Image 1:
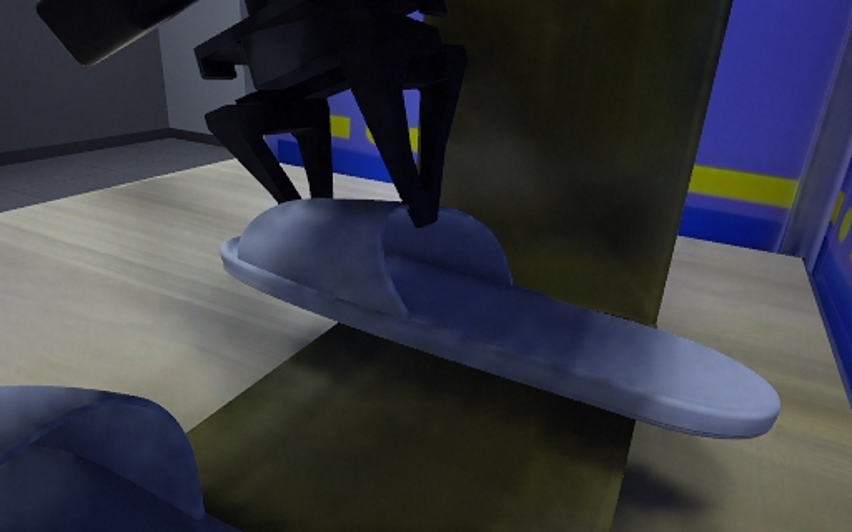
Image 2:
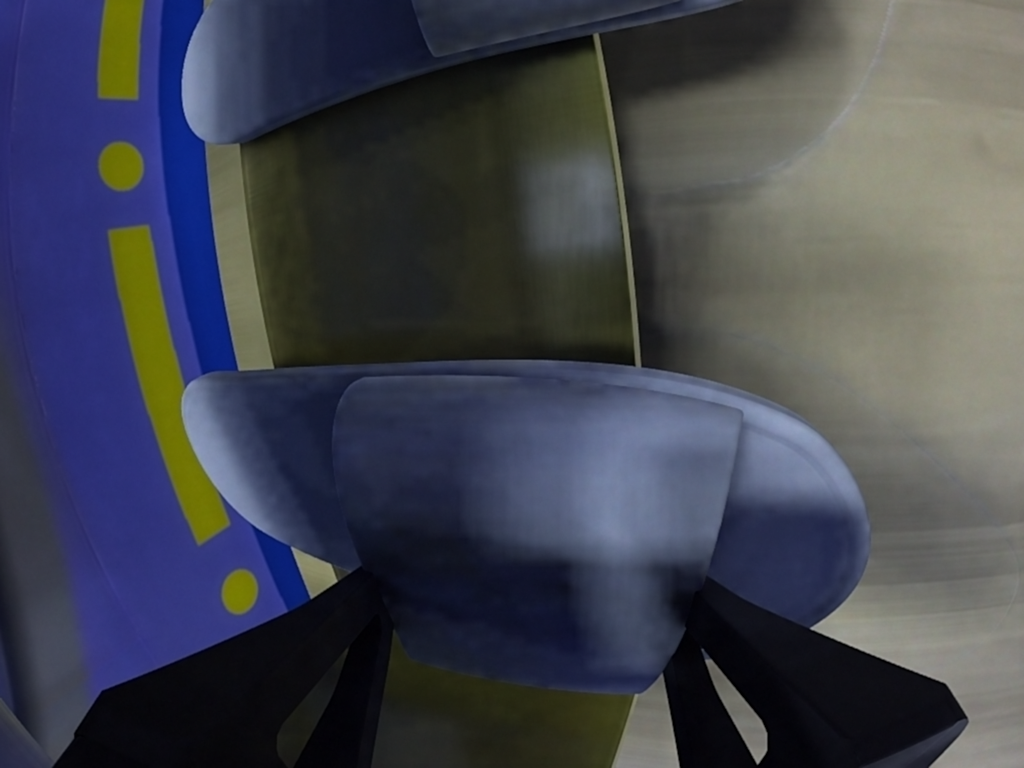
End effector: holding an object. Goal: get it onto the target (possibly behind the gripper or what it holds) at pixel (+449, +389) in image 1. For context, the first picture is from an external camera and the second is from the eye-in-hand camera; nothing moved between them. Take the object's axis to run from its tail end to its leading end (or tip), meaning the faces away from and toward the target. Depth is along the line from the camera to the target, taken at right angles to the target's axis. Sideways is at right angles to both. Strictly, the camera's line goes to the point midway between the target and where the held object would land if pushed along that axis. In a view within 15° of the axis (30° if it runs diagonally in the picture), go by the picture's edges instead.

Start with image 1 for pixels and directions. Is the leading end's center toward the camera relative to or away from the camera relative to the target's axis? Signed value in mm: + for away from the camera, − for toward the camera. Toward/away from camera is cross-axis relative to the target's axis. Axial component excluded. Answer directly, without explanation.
28.8
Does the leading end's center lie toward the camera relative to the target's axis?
No
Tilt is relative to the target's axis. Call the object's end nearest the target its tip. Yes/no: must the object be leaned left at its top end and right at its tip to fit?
yes
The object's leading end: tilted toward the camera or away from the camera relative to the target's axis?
Toward
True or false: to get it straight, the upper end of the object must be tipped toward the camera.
True
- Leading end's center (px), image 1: [458, 320]
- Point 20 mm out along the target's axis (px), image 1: [453, 349]
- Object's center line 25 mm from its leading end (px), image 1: [467, 269]
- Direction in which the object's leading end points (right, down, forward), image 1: [-0.16, 0.96, 0.23]
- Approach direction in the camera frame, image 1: [-0.05, 0.92, 0.38]
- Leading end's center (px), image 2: [427, 497]
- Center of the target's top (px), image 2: [419, 400]
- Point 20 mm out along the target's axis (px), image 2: [385, 420]
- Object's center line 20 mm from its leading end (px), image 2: [395, 537]
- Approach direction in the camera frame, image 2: [0.38, -0.29, 0.88]
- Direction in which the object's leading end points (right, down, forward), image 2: [0.38, -0.47, 0.80]
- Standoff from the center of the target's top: 18.7 mm
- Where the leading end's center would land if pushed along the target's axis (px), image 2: [454, 472]
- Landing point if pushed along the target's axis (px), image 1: [455, 355]
